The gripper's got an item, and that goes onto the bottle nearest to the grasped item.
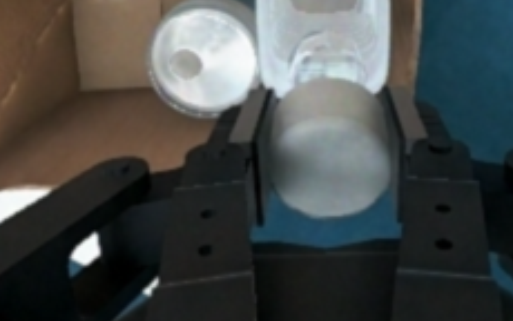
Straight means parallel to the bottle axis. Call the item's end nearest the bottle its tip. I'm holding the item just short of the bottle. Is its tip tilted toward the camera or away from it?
Toward the camera.
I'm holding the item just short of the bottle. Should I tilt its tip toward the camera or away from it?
Away from the camera.
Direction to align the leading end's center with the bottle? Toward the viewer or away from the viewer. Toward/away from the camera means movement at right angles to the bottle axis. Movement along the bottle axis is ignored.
toward
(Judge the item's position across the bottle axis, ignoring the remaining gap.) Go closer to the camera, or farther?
Closer.
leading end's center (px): (329, 127)
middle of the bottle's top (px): (328, 81)
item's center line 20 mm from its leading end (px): (329, 171)
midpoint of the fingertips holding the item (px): (329, 127)
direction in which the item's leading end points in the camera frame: [-0.01, -0.46, 0.89]
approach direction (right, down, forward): [-0.02, -0.31, 0.95]
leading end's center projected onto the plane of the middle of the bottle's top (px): (328, 88)
